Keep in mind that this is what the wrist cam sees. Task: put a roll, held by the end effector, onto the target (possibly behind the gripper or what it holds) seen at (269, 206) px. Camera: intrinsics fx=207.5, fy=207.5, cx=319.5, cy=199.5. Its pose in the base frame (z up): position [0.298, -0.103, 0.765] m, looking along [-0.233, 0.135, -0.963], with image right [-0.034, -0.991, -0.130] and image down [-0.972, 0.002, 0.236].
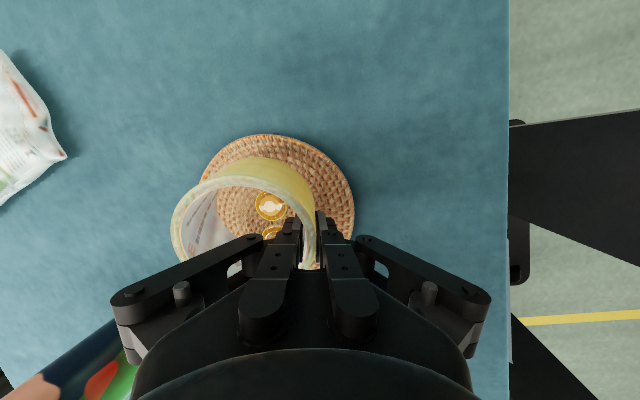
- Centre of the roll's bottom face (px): [263, 208]
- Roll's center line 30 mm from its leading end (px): [254, 226]
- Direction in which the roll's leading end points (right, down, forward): [-0.05, -0.39, 0.92]
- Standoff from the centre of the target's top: 10.7 mm
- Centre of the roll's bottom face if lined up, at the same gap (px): [265, 209]
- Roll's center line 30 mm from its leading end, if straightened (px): [246, 220]
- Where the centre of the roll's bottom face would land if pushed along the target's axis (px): [267, 205]
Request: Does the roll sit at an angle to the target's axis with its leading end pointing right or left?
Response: Left
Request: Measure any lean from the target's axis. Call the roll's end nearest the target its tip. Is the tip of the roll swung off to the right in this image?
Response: No.
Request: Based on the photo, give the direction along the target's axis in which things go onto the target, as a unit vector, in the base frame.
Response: [0.00, 0.00, -1.00]
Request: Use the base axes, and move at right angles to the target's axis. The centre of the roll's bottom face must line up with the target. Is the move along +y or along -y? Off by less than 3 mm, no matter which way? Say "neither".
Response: neither
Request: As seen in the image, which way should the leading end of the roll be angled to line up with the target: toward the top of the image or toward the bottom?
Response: bottom
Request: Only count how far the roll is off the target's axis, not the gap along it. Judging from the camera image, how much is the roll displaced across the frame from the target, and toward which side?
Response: 1.9 mm toward the left
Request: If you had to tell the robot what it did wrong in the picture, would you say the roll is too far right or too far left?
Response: I'd say it's too far left.
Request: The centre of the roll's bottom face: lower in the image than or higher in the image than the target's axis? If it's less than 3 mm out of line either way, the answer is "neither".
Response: neither
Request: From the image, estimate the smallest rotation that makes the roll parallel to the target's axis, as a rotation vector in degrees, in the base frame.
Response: [-10, 9, 0]
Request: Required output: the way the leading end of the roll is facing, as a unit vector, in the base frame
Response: [0.16, 0.17, -0.97]
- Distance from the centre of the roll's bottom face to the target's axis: 2.0 mm
